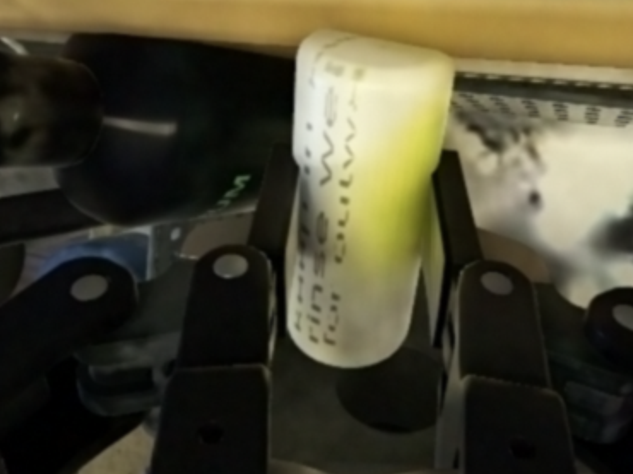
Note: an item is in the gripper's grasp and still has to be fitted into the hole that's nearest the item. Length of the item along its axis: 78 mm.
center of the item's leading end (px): [346, 325]
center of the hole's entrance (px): [393, 385]
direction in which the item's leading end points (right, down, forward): [-0.08, 0.87, 0.48]
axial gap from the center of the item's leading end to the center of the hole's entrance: 21.7 mm
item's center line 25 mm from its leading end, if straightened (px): [353, 243]
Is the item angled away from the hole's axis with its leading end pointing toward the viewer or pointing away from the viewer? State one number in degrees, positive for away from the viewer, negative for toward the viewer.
6
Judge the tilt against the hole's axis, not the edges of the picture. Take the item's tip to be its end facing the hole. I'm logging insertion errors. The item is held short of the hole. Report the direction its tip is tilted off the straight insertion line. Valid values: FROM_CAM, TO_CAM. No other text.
FROM_CAM
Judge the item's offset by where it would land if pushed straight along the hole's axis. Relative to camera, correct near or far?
Far
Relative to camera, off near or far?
Near
